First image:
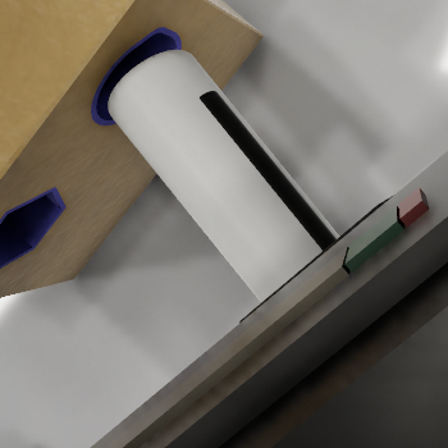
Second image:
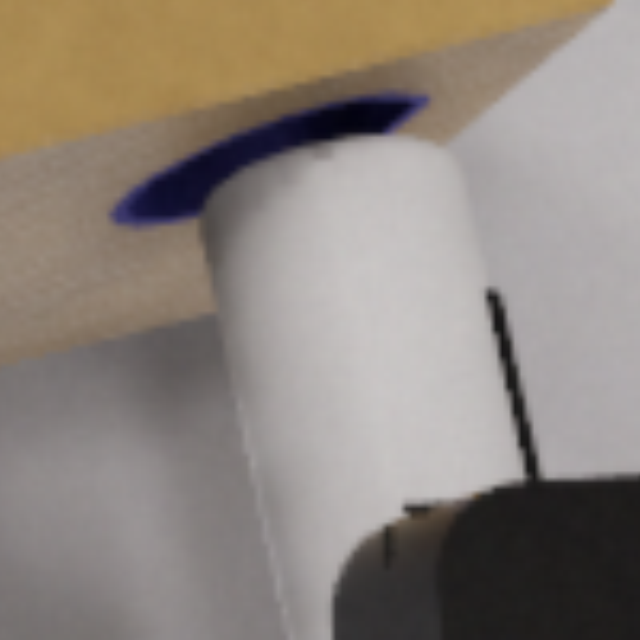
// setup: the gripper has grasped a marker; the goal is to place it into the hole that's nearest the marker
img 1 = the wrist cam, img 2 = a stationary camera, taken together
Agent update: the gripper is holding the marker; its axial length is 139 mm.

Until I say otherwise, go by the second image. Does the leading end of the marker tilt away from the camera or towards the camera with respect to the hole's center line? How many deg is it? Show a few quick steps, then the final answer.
If it were straight, the marker would be seen about 78° from end-on
It's seen about 72° from end-on
Its back end leans 78 - 72 = 6° towards the camera, so its leading end points away from the camera
So: away, 6°
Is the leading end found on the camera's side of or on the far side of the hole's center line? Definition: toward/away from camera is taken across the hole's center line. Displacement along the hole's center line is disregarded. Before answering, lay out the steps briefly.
The second image: leading end at [325, 175], hole at [270, 158]
The first image: leading end at [146, 79], hole at [138, 77]
Let g be the gap along the axis, d the offset away from the second image's camera, and s the offset to the right in the second image
s ≈ 2.8 mm
In the second image it looks 2.3 mm out along the axis: 0.98 g + 0.21 d = 2.3
In the first image it looks -0.6 mm across the axis (down is positive): -0.67 d - 0.74 s = -0.6
Solving: g = 2.8 mm, d = -2.2 mm
So: camera's side
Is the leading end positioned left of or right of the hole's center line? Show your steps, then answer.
Leading end at [325, 175], hole at [270, 158]
Gap along the axis ≈ 2.8 mm
Pushed straight in, it lands at [309, 135]
Its miss has a component of 44.4 px right
Scale that way ≈ 15.82 px/mm
Offset = 44.4 / 15.82 = 2.8 mm
So: right
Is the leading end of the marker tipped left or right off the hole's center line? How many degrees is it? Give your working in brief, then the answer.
Leading end at [325, 175]
10 mm back along its center line: [357, 322]
If it were straight, that would be at [381, 319]
The difference has a component of 23.0 px left
At about 15.89 px/mm, that's 23.0 / 15.89 = 1.4 mm
Its back end leans asin(1.4 / 10) = 8° that way, so its leading end points right
So: right, 8°
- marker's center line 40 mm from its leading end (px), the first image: [295, 262]
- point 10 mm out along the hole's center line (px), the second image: [326, 302]
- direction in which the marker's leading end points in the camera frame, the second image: [-0.18, -0.93, 0.31]
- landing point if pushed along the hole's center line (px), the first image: [134, 68]
